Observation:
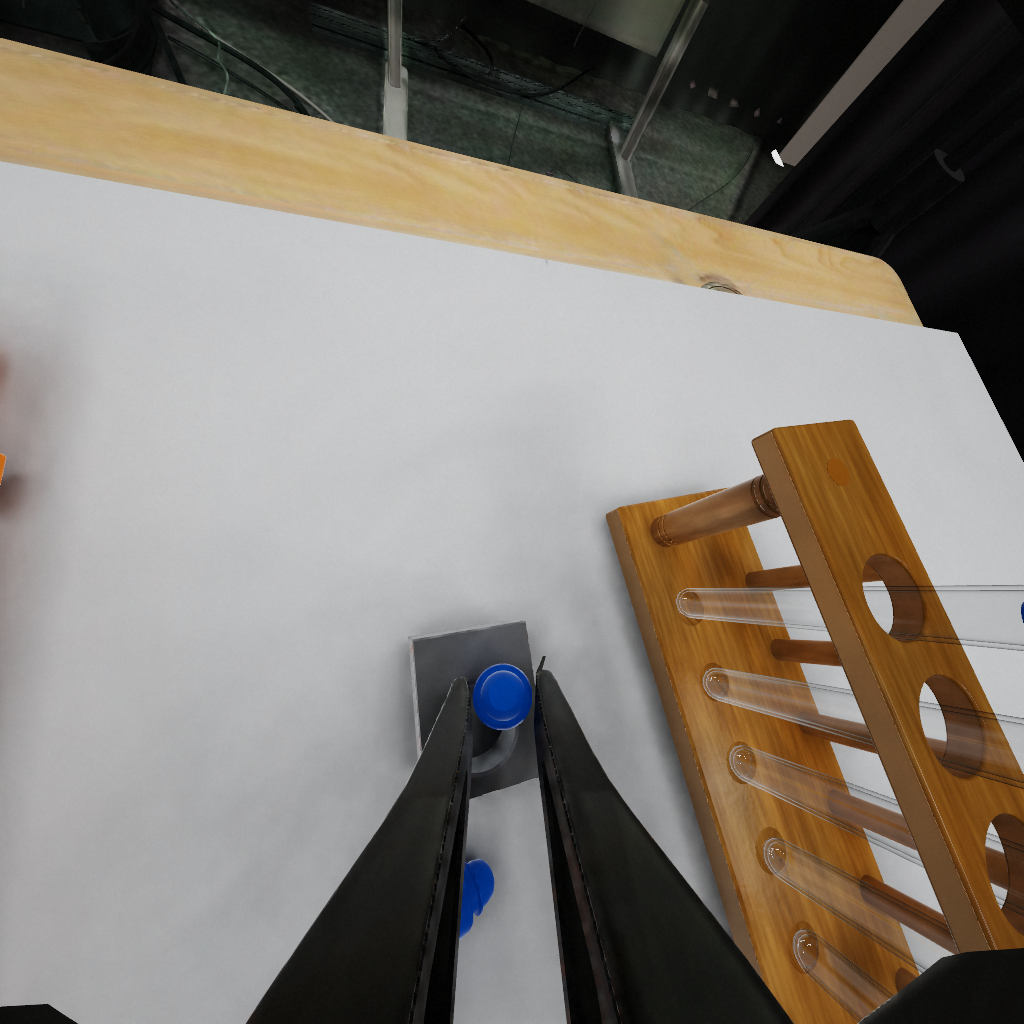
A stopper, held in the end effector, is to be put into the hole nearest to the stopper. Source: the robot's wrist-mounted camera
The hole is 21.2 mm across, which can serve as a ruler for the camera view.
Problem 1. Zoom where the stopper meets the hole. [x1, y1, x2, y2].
[350, 570, 640, 860]
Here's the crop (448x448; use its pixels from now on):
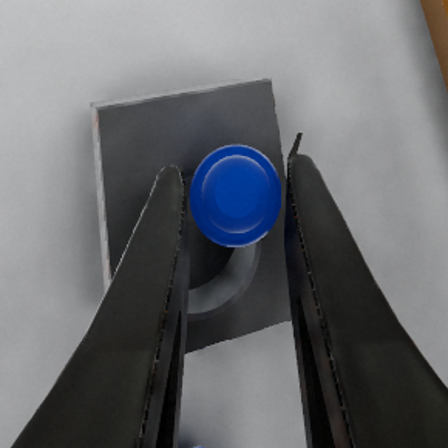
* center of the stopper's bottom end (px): (235, 194)
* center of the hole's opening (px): (199, 245)
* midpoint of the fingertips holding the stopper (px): (236, 183)
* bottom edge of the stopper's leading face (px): (235, 247)
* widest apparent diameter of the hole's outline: 135 px
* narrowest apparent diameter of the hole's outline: 113 px
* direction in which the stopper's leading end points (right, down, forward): [-0.04, 0.46, 0.89]
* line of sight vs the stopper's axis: 1°
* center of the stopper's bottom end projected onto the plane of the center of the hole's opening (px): (229, 191)
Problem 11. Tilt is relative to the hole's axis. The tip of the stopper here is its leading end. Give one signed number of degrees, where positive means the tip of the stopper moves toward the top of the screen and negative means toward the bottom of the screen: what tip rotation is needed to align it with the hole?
10
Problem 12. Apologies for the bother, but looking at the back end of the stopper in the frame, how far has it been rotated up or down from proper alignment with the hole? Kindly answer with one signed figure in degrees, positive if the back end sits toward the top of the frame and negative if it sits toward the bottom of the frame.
+10°
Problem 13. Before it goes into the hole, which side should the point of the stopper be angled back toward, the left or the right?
It should be angled back toward the left.
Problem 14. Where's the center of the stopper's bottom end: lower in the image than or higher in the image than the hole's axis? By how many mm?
higher, 8.6 mm
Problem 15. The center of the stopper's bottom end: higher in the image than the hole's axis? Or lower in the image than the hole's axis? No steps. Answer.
higher
